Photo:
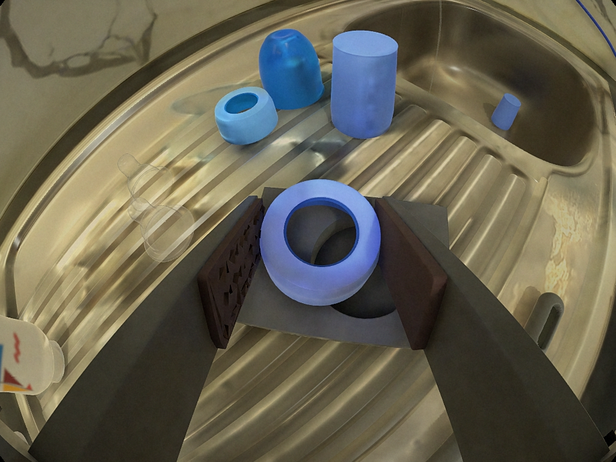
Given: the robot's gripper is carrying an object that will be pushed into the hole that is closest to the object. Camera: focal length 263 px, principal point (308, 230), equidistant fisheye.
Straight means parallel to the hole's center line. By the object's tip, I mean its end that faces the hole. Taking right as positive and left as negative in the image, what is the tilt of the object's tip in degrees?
-5.5°
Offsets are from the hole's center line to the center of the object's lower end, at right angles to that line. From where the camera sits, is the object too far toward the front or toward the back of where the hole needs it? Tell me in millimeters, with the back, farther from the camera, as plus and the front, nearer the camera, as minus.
+3 mm
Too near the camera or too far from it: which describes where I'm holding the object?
Too far from it.
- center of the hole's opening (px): (366, 262)
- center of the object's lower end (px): (319, 250)
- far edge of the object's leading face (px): (324, 201)
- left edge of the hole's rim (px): (310, 258)
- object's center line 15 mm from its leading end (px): (320, 236)
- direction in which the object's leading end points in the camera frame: [0.01, 0.38, 0.93]
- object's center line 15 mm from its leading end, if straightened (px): (316, 235)
